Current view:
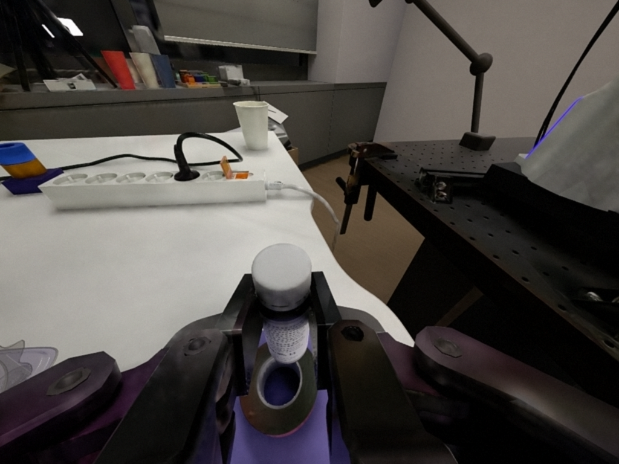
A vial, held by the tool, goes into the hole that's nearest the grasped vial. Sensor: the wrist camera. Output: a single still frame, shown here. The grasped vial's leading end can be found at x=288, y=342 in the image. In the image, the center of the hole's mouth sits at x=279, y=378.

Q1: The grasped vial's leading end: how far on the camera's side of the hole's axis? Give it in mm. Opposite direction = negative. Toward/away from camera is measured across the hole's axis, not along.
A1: -10.6

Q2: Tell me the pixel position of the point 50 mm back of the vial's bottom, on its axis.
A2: x=285, y=303

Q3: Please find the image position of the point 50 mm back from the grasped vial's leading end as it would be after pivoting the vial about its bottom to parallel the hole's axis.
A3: x=284, y=299

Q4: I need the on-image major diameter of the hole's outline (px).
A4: 50 px

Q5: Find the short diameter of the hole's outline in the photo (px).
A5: 40 px

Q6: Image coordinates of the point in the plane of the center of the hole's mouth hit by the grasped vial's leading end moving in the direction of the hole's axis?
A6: x=289, y=357

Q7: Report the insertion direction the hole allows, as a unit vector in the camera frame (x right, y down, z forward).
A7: [-0.04, 0.76, 0.65]

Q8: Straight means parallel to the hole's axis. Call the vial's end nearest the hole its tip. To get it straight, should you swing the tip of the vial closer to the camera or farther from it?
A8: closer

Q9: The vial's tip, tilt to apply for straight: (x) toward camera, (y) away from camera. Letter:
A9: x

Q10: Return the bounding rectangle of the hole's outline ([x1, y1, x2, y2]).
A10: [259, 355, 299, 405]

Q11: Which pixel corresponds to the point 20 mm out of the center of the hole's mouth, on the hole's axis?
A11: x=277, y=369

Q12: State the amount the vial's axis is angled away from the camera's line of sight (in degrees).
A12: 18 degrees

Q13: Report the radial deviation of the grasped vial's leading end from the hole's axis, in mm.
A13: 13.7 mm
